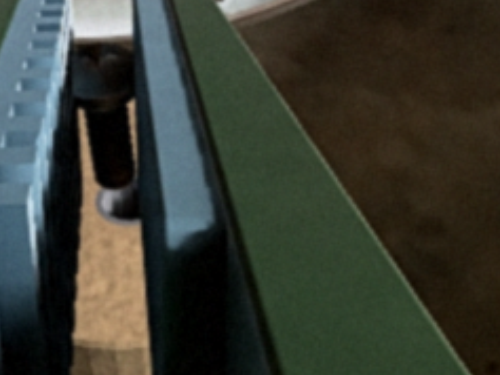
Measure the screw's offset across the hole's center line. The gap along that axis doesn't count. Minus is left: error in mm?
-1.6 mm
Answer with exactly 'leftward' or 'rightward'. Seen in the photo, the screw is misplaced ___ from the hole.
leftward
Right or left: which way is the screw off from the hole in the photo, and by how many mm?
Left, 1.6 mm
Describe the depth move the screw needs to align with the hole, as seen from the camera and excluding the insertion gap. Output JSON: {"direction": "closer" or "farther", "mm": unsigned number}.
{"direction": "farther", "mm": 8.1}
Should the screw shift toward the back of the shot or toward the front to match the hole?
Toward the back
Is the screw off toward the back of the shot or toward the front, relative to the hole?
Toward the front
